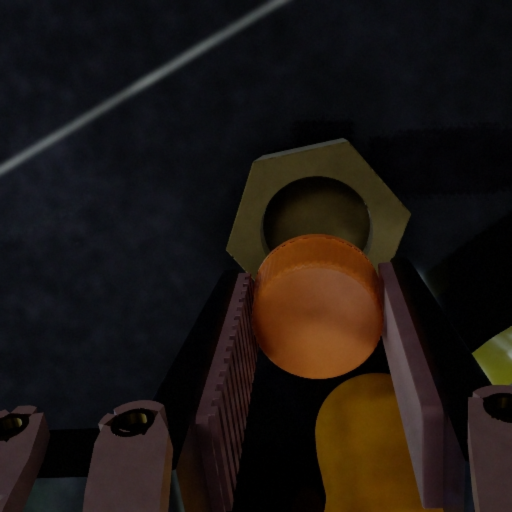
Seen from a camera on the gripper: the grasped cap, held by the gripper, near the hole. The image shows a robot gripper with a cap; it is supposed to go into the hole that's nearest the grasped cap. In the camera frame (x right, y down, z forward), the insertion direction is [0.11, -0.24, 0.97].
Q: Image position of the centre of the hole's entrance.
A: (316, 232)
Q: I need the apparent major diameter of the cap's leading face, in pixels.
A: 126
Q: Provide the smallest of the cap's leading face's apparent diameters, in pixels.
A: 114
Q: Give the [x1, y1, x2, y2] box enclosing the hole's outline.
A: [260, 176, 372, 286]
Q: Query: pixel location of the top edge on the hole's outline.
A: (317, 176)
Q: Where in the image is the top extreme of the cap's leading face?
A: (318, 233)
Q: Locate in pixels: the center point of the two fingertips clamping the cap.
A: (316, 304)
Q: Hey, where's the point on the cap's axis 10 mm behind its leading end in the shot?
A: (316, 310)
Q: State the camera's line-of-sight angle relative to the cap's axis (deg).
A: 24
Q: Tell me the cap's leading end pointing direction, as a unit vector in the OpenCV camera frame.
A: [0.10, -0.34, 0.94]
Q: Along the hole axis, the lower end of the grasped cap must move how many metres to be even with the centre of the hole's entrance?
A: Can't tell exactly from nearly end-on: roughly 0.032 to 0.051 m. A look from the side would help.
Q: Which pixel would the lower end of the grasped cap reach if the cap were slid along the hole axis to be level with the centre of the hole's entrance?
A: (316, 260)
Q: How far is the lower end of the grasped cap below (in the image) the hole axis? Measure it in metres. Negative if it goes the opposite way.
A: 0.009
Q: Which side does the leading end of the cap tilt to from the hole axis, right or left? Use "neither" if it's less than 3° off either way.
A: neither
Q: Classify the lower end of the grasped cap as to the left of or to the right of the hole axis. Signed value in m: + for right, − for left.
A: 0.000
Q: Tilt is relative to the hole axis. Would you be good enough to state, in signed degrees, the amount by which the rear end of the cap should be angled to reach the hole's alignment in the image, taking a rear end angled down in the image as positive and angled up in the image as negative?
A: -6°
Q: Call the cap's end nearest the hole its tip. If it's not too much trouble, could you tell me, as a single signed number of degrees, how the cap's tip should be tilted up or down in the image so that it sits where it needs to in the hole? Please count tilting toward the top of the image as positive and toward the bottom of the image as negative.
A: -6°
